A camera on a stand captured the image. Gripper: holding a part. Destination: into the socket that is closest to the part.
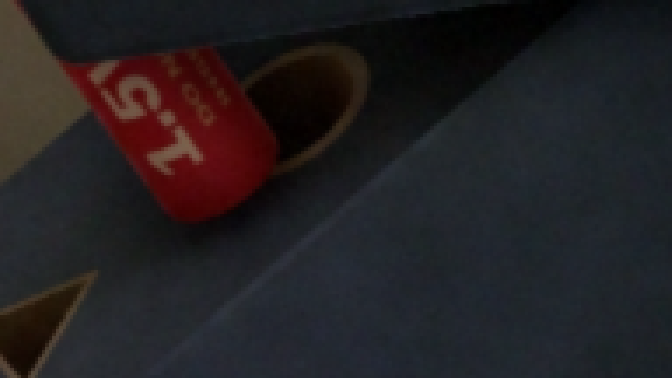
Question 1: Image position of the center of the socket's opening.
(285, 111)
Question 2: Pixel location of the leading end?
(225, 180)
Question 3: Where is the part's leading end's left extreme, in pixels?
(170, 218)
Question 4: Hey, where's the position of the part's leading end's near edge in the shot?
(243, 206)
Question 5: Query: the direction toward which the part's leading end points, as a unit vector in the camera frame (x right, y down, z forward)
[0.55, 0.75, 0.37]
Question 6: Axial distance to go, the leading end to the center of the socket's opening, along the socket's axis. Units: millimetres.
1 mm
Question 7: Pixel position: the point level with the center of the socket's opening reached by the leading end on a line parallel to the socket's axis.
(229, 185)
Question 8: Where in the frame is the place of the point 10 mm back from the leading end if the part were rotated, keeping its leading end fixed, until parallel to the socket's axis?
(159, 91)
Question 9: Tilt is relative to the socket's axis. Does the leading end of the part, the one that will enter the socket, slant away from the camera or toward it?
toward
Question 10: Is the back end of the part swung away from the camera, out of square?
Yes
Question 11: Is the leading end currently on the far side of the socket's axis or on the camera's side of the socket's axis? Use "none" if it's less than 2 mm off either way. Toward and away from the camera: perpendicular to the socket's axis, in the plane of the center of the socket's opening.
camera's side
